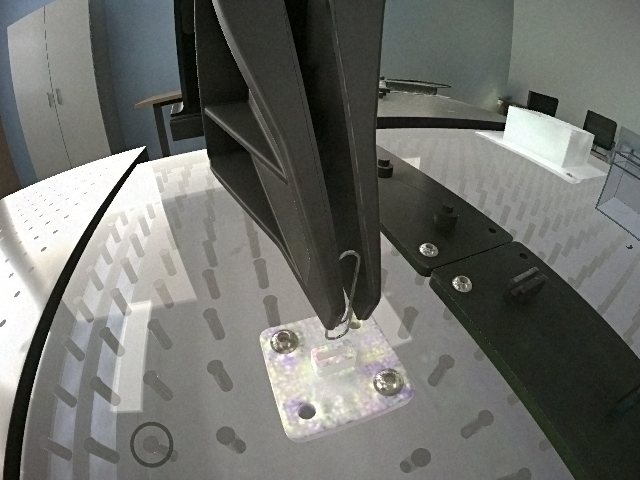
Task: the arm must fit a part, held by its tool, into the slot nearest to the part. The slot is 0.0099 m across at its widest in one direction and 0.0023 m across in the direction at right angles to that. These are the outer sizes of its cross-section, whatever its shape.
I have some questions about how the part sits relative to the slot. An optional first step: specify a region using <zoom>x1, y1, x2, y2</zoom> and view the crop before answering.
<zoom>270, 250, 420, 400</zoom>
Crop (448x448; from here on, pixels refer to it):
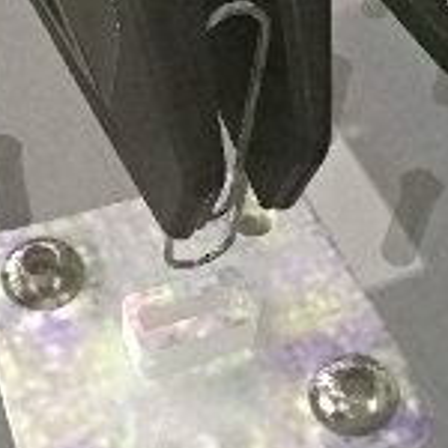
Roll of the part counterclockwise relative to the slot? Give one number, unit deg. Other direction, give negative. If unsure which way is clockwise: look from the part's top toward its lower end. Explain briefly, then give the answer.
Across its lower end, its midline runs from (170, 273) to (223, 256)
Matched to the slot, that would run from (170, 272) to (223, 257)
So it's rolled about 1° counterclockwise
Answer: 1
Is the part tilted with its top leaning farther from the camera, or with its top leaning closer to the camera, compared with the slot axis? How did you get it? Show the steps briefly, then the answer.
If it were straight, the part would be seen about 34° from end-on
It's seen about 32° from end-on
Its top leans 34 - 32 = 2° closer to the camera, so its lower end points farther from the camera
Answer: closer
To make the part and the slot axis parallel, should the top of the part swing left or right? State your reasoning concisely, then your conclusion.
Lower end at (197, 265)
30 mm back along its center line: (232, 51)
If it were straight, that would be at (209, 38)
The difference has a component of 23.6 px right
At about 13.38 px/mm, that's 23.6 / 13.38 = 1.8 mm
Its top leans asin(1.8 / 30) = 3° that way, so its lower end points left
Answer: left
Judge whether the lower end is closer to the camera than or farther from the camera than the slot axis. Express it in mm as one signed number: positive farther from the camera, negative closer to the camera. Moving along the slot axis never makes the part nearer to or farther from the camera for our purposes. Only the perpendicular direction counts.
4.7
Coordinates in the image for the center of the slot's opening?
(190, 307)
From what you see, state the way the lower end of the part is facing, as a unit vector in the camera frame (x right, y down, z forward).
[-0.05, 0.78, 0.62]
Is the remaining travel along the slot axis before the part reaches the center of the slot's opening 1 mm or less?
yes
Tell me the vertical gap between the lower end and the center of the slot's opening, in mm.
0.7 mm
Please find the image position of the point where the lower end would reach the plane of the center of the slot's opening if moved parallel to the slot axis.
(196, 268)
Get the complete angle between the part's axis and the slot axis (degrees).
4 degrees
